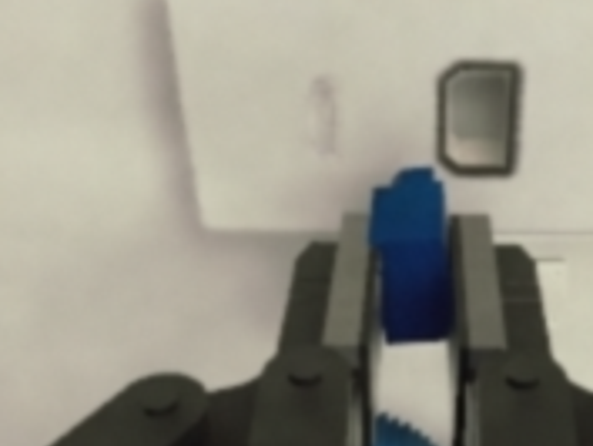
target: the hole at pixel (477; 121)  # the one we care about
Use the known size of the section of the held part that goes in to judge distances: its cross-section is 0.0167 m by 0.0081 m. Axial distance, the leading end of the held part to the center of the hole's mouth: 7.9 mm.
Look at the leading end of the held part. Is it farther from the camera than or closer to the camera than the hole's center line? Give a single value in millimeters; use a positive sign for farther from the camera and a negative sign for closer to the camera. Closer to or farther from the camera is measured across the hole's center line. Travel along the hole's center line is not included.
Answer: 13.1

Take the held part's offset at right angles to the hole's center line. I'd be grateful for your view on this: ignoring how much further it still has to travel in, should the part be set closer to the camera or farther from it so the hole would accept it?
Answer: closer

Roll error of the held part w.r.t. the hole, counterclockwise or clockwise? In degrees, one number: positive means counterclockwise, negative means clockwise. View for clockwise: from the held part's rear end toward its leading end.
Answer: 7

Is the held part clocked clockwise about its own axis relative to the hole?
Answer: no

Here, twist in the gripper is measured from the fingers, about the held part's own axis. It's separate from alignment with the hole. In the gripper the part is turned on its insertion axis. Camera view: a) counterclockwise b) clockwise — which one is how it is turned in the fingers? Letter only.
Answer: a

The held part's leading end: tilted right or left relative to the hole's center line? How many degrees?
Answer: 0°

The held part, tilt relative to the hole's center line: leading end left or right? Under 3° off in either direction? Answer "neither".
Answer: neither

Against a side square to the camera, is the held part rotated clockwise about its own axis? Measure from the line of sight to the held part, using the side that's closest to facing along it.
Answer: no
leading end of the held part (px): (417, 207)
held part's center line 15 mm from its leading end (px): (414, 254)
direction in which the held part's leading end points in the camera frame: [0.04, -0.61, 0.79]
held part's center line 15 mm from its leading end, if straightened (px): (415, 254)
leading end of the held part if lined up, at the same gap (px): (479, 142)
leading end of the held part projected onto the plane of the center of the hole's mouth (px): (417, 185)
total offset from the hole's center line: 17.3 mm
